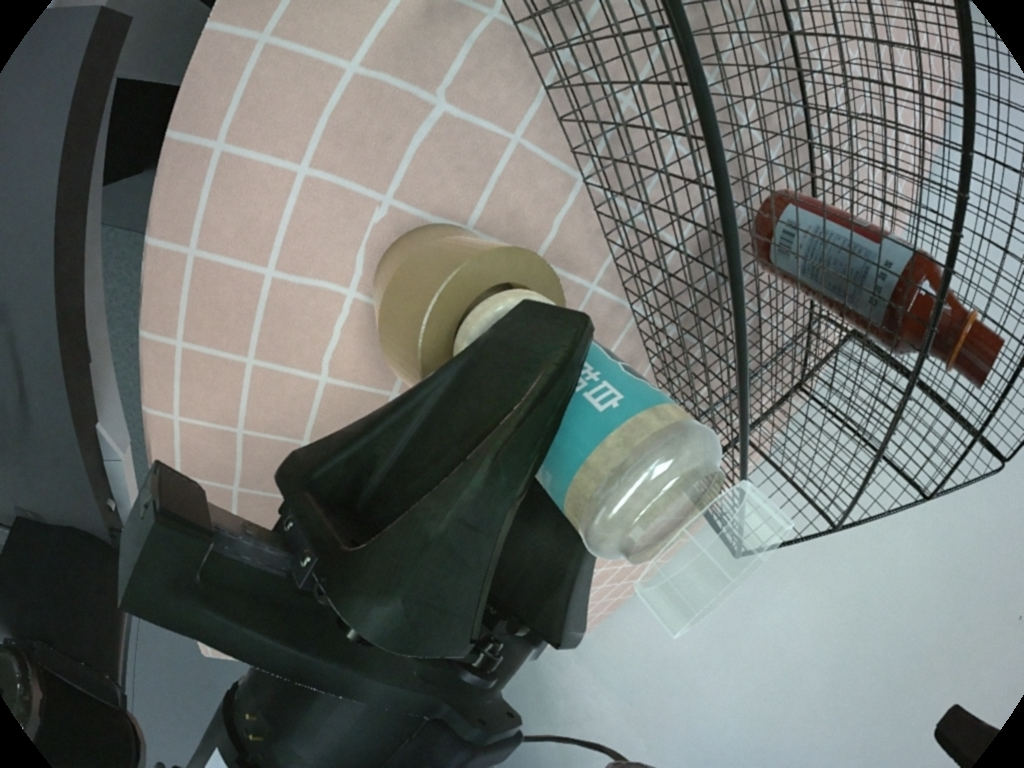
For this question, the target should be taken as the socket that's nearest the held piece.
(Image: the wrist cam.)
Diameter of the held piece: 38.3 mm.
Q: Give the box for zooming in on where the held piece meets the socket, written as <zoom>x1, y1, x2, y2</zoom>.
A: <zoom>210, 138, 840, 768</zoom>
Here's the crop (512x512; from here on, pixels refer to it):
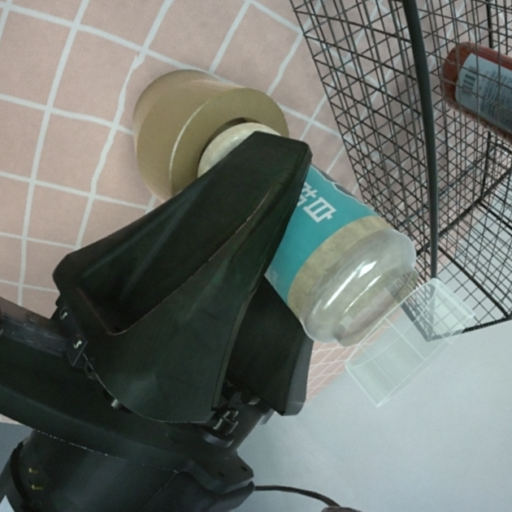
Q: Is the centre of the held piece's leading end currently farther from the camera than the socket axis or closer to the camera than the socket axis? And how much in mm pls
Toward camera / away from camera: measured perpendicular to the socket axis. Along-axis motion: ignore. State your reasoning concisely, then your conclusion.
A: Leading end at (240, 165), socket at (237, 164)
Gap along the axis ≈ 10.9 mm
Pushed straight in, it lands at (223, 157)
Its miss has a component of 15.8 px closer to the camera
Scale that way ≈ 1.71 px/mm
Offset = 15.8 / 1.71 = 9.2 mm
Answer: Closer, 9.2 mm
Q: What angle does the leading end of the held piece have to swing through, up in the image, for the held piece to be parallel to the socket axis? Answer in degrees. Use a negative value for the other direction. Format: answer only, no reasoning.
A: -13
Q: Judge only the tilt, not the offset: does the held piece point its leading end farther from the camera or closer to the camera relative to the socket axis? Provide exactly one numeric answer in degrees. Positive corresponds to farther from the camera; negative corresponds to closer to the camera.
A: +5
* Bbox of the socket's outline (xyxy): [197, 117, 272, 208]
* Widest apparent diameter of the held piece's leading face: 92 px
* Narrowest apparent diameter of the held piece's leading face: 71 px
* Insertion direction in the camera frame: [-0.64, -0.37, 0.67]
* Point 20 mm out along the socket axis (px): (269, 179)
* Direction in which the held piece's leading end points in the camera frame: [-0.47, -0.54, 0.70]
